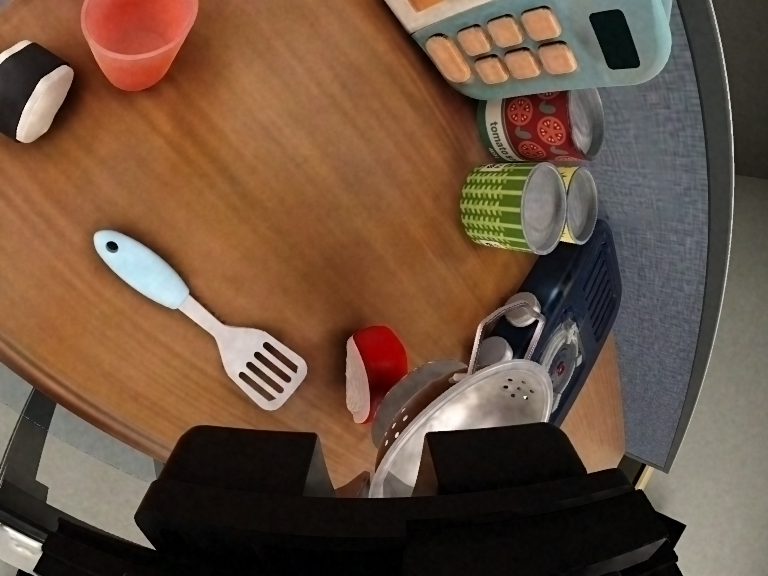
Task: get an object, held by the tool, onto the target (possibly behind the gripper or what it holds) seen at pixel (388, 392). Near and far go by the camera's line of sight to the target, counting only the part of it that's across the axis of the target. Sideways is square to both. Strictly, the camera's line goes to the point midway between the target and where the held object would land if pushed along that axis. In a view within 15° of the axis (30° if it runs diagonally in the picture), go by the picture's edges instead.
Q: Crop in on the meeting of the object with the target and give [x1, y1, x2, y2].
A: [350, 320, 520, 490]
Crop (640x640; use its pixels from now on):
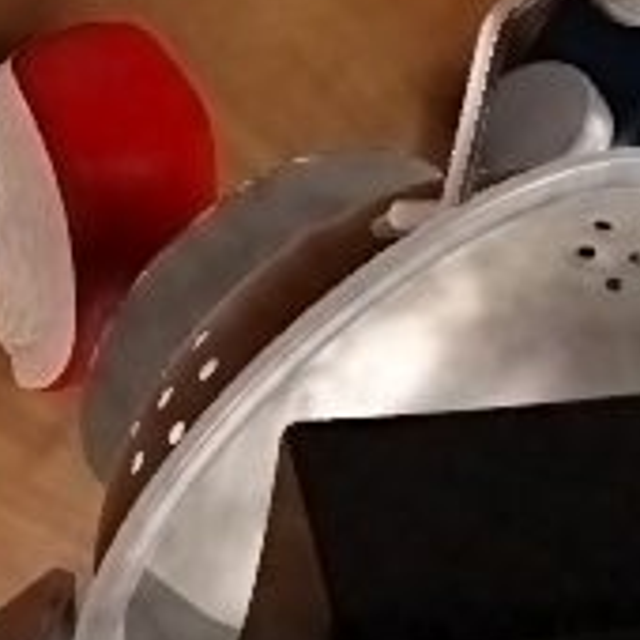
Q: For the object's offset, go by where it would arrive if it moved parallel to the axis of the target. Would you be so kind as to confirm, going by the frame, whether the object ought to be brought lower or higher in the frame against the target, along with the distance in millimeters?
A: Lower, 2.4 mm
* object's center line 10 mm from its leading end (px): (328, 388)
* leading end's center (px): (285, 344)
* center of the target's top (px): (146, 271)
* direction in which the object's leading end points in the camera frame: [-0.46, -0.33, 0.82]
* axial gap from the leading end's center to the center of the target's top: 28.4 mm
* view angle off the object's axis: 52 deg
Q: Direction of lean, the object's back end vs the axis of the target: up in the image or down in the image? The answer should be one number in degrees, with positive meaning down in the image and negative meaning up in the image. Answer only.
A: 10
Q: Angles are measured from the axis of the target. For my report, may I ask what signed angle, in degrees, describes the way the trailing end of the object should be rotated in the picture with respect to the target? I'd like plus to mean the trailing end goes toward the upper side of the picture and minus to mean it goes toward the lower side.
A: +10°
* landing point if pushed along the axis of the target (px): (156, 258)
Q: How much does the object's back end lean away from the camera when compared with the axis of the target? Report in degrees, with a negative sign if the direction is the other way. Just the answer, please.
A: -1
